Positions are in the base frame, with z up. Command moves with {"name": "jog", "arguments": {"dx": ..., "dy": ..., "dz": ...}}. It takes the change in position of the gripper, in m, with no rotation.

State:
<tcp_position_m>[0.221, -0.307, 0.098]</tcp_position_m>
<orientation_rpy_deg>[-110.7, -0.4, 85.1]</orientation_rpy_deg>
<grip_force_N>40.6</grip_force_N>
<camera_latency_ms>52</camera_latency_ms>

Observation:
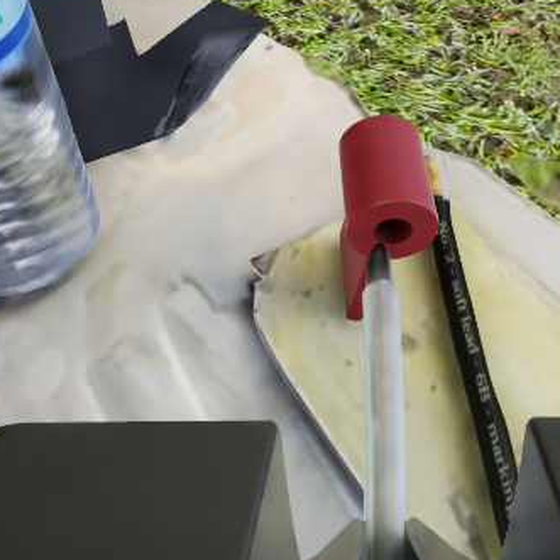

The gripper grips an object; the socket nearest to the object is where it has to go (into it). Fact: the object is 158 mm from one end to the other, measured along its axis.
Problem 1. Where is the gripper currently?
[0.221, -0.307, 0.098]
